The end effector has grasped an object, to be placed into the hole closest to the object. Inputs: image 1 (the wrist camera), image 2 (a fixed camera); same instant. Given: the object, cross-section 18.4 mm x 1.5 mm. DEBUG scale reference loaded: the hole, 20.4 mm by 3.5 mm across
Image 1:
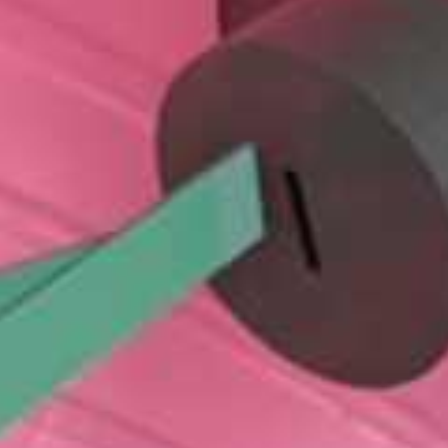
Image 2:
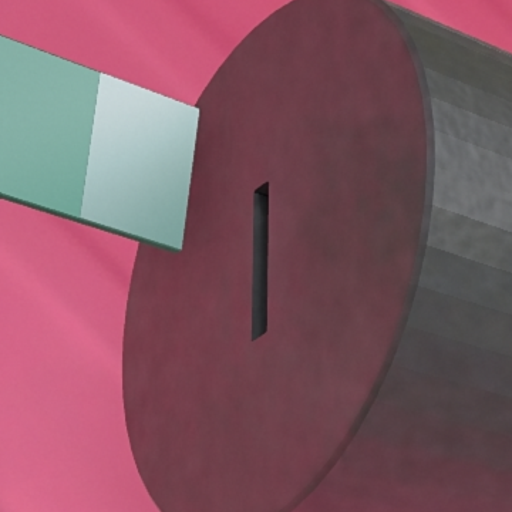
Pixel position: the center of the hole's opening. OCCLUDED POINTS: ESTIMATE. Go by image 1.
x=302, y=221
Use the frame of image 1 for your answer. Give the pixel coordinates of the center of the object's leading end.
x=254, y=189
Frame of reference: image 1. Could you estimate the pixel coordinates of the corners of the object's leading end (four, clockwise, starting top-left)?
x=244, y=142, x=251, y=144, x=263, y=235, x=256, y=233
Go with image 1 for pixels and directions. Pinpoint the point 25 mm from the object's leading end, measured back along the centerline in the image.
x=177, y=244
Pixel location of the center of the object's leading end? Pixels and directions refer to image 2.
x=187, y=180
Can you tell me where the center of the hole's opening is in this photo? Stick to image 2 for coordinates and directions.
x=260, y=260
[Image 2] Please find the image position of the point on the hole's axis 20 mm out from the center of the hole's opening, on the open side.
x=106, y=213
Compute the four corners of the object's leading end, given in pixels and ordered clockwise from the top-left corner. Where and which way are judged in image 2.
x=193, y=111, x=199, y=108, x=181, y=249, x=175, y=252
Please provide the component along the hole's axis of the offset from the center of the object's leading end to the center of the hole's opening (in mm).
8.4
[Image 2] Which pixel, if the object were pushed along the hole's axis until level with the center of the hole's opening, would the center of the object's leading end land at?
x=249, y=200
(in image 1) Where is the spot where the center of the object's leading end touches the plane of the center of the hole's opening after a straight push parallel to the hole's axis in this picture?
x=278, y=172
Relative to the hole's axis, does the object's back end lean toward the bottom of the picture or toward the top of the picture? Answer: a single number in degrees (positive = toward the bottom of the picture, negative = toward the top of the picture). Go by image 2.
-1
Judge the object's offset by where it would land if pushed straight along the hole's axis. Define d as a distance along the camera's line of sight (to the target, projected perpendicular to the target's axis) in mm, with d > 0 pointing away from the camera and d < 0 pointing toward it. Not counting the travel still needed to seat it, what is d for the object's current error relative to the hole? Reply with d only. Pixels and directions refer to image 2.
7.2
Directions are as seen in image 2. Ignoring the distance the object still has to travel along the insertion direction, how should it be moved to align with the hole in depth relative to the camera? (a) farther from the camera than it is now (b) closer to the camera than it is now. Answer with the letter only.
b
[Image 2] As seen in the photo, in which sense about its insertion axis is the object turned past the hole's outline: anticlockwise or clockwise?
clockwise
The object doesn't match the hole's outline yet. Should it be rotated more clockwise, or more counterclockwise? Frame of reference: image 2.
It should be rotated more counterclockwise.
